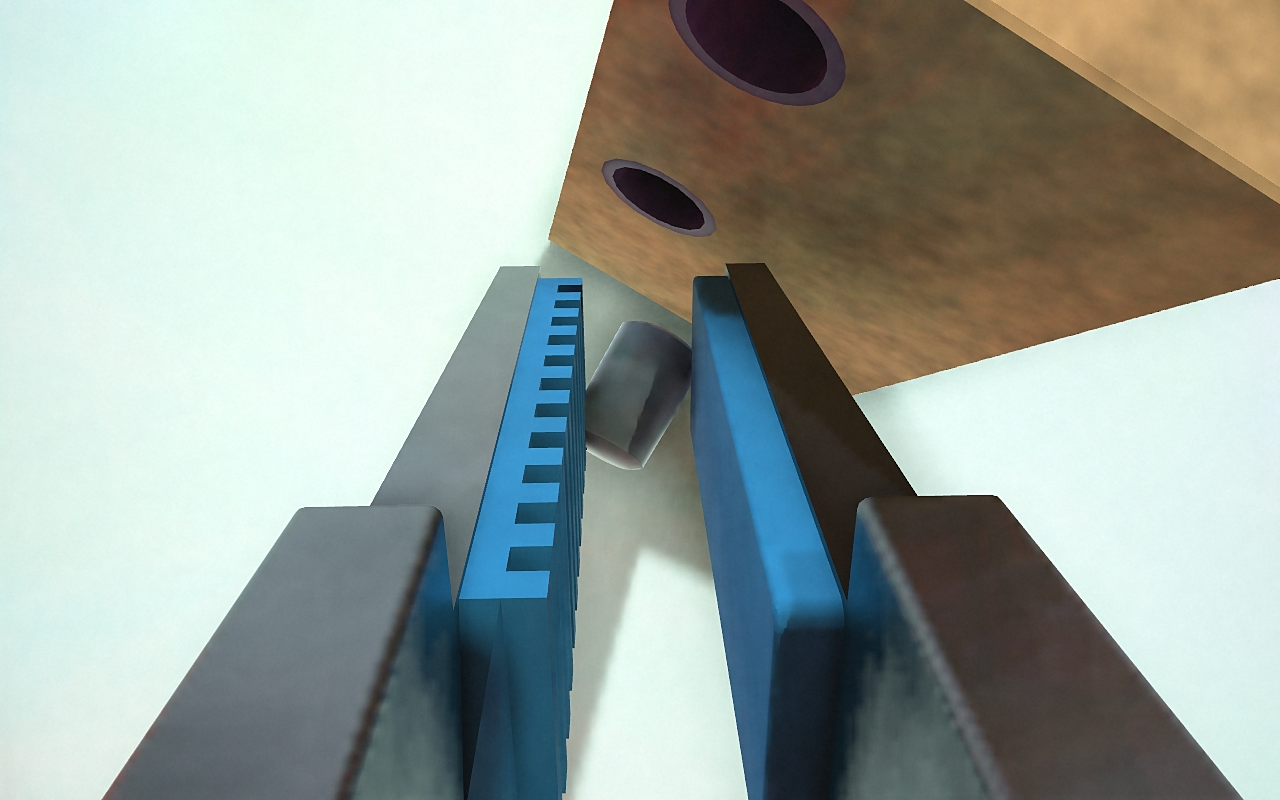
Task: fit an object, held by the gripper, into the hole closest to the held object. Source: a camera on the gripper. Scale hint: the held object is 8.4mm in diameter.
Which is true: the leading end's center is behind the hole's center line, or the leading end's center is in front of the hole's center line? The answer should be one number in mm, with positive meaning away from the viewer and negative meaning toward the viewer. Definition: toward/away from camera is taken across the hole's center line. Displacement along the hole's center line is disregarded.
2.2
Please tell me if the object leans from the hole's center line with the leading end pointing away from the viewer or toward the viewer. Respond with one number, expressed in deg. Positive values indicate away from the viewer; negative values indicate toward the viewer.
4
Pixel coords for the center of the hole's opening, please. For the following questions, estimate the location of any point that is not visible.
(658, 199)
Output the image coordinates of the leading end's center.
(663, 340)
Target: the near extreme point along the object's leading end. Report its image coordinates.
(671, 329)
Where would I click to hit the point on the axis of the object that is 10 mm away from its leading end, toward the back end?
(614, 431)
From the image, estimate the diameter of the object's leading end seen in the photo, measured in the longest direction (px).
89
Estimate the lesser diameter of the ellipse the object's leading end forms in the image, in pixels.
27
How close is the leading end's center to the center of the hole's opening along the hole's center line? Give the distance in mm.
11.2 mm
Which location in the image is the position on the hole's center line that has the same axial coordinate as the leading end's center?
(601, 299)
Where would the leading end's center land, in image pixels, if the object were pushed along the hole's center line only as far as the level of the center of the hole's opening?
(717, 242)
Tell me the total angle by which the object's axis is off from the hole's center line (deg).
4
